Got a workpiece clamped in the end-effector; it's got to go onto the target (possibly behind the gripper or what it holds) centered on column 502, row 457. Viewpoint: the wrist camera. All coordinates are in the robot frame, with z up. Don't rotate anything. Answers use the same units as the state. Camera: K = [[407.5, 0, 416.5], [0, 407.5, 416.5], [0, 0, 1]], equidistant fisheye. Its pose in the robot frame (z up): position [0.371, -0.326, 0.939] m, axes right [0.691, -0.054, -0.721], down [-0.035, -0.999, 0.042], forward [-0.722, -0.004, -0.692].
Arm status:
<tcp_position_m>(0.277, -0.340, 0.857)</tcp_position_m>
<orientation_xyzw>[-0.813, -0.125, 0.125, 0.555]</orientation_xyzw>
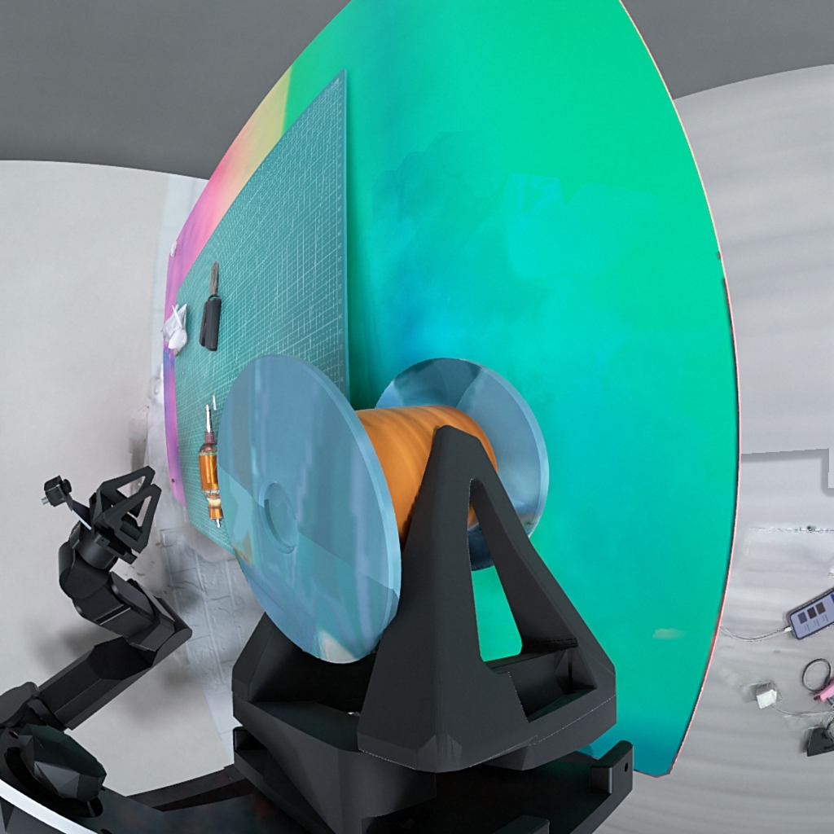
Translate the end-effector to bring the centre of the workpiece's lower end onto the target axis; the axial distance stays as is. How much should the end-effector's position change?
(-0.007, -0.002, 0.000)
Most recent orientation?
[-0.813, -0.125, 0.125, 0.555]
